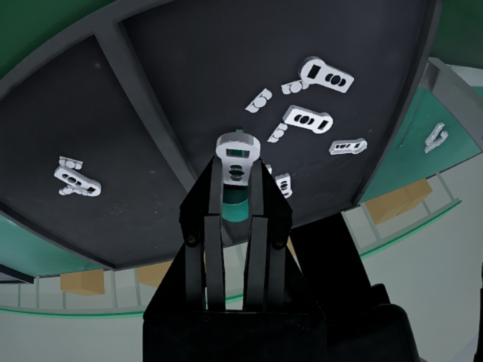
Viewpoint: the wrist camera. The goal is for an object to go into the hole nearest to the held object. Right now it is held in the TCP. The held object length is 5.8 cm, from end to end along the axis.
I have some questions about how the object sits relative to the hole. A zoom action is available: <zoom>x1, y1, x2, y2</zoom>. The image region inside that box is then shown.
<zoom>190, 90, 300, 200</zoom>
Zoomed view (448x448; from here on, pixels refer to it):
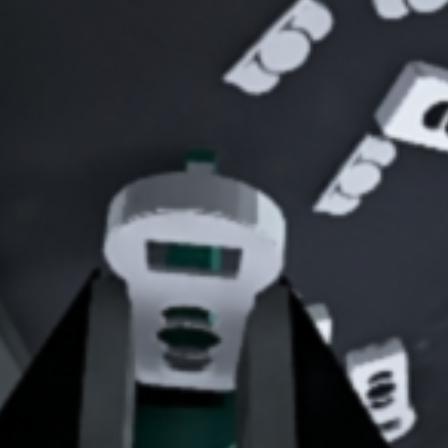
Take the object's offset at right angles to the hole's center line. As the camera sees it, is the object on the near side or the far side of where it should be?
the far side
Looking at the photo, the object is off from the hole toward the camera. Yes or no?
No
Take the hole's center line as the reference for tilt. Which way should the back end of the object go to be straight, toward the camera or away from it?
Away from the camera, by 10.2°.
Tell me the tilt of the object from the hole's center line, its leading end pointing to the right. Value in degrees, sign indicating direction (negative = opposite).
-3.8
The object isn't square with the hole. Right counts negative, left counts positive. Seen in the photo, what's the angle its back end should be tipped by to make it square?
3.8°
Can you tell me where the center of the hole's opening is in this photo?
(174, 387)
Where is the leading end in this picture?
(187, 368)
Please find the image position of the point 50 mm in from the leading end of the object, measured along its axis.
(196, 219)
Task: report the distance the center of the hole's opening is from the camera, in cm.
17.1 cm
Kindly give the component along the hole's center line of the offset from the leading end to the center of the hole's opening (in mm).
4.0 mm
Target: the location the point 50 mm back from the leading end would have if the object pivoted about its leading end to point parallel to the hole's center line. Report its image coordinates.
(164, 172)
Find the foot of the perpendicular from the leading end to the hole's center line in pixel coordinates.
(172, 375)
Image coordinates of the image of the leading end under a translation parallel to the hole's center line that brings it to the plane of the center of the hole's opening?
(189, 379)
